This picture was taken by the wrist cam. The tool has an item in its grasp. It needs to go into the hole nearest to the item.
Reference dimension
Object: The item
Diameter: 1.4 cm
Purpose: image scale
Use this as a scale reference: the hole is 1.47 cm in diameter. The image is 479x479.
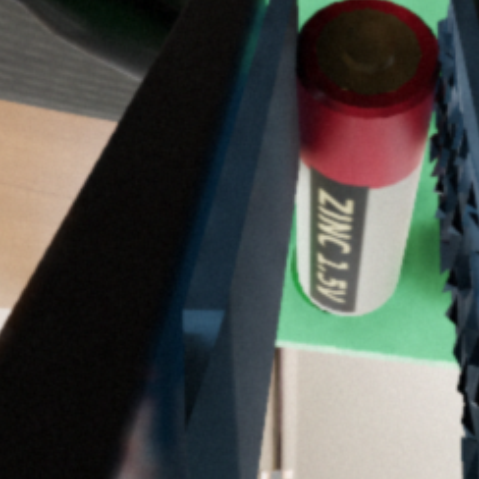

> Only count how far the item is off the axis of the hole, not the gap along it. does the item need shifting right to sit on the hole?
no
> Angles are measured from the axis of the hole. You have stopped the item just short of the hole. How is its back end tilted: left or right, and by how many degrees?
Right, 8°
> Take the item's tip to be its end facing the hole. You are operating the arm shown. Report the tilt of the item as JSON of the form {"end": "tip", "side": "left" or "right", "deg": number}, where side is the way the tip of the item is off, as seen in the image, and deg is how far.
{"end": "tip", "side": "left", "deg": 8}
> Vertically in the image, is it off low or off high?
Low
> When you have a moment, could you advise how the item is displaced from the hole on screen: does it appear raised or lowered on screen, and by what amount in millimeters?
Lowered, 2.4 mm
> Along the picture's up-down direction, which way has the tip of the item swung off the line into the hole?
Downward
